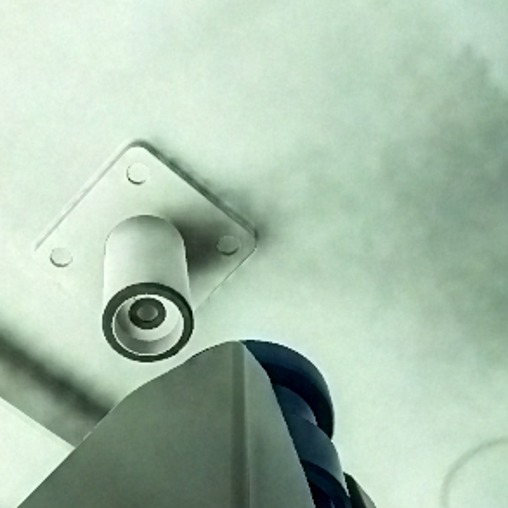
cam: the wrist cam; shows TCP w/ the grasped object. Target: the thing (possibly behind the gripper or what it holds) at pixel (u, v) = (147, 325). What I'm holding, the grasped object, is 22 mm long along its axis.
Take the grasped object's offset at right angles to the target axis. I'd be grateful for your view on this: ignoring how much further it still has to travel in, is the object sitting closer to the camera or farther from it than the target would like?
farther
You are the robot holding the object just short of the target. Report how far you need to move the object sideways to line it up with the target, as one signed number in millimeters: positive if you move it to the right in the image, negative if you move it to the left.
-7.6 mm
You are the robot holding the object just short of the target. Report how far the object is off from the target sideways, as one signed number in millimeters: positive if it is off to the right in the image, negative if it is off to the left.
+7.6 mm
